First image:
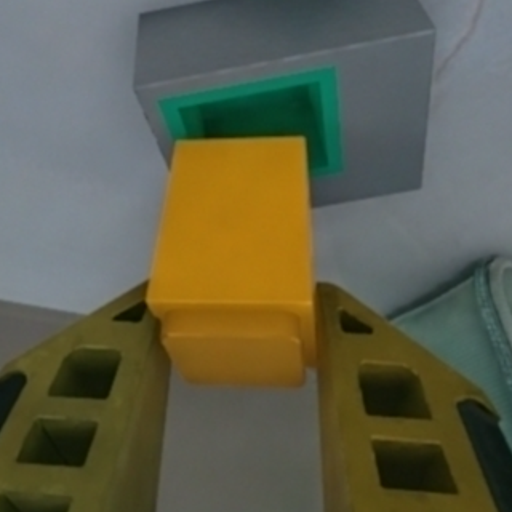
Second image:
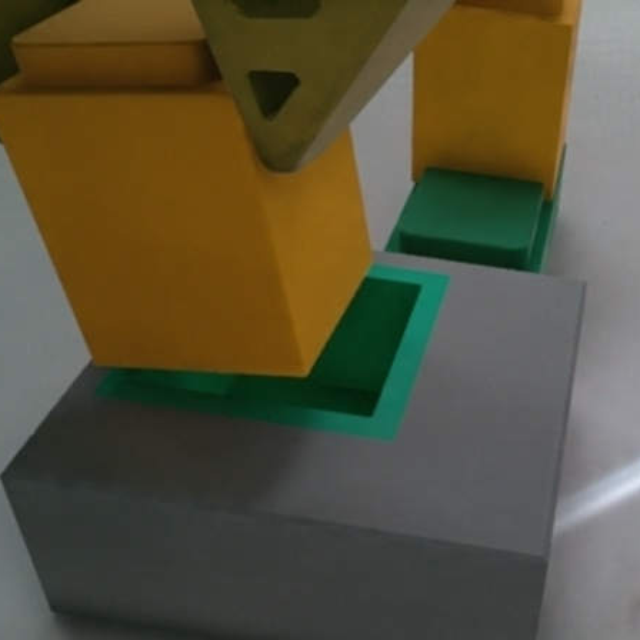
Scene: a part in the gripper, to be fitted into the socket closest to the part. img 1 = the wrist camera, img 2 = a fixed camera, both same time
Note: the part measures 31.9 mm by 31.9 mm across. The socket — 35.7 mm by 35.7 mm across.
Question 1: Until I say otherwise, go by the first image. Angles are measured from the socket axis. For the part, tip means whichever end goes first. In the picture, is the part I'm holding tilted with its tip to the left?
No
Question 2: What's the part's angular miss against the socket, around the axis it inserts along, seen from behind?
2 degrees clockwise
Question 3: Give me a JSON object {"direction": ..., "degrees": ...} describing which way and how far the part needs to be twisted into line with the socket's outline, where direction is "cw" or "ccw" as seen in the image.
{"direction": "ccw", "degrees": 2}
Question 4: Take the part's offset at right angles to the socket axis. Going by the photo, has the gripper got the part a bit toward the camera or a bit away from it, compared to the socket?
A bit away from the camera, 6.2 mm.
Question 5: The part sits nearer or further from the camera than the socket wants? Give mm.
Further, 6.2 mm.
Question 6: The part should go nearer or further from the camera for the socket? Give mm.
Nearer, 6.2 mm.
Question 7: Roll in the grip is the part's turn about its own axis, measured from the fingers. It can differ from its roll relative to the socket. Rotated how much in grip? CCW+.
+5°
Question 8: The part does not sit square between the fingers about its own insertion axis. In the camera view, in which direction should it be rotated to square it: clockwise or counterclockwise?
Clockwise
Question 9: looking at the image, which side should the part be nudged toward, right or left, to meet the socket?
right
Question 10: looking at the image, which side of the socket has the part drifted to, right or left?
left
